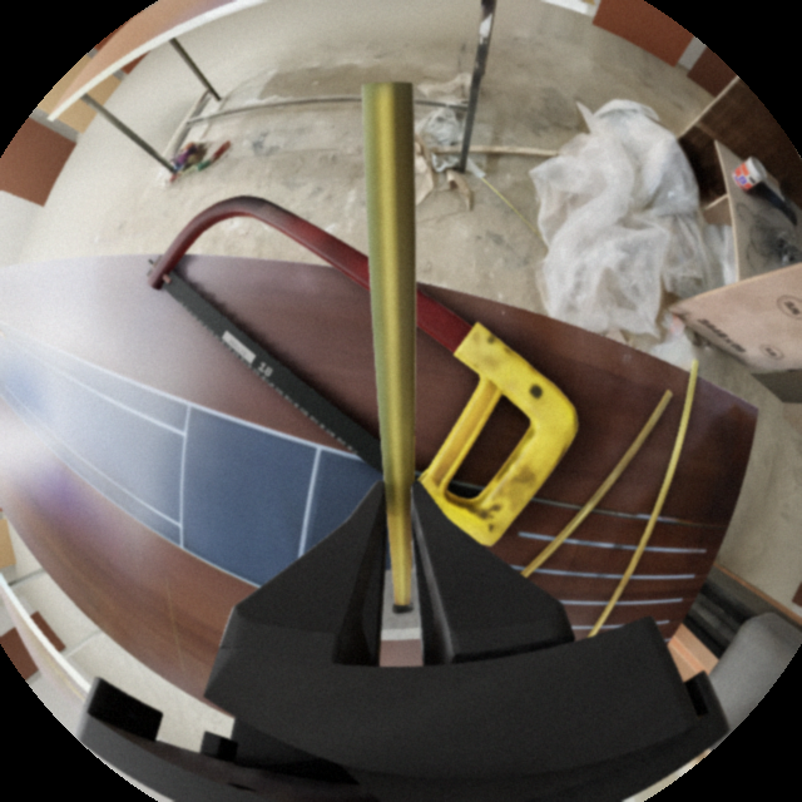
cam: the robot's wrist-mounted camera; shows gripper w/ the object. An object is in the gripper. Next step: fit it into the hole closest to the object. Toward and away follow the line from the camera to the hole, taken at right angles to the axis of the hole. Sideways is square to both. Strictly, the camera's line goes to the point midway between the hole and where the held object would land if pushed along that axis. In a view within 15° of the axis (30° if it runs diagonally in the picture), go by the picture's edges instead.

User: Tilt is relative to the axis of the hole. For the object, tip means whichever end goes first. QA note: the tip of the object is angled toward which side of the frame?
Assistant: Left

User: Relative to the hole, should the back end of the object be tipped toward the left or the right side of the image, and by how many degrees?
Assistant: Toward the left side, 7 degrees

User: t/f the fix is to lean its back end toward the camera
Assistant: false

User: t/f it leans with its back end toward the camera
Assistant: true

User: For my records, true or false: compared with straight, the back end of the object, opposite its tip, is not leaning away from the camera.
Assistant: True

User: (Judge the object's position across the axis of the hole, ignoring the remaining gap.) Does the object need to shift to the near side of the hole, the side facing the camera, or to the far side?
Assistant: far
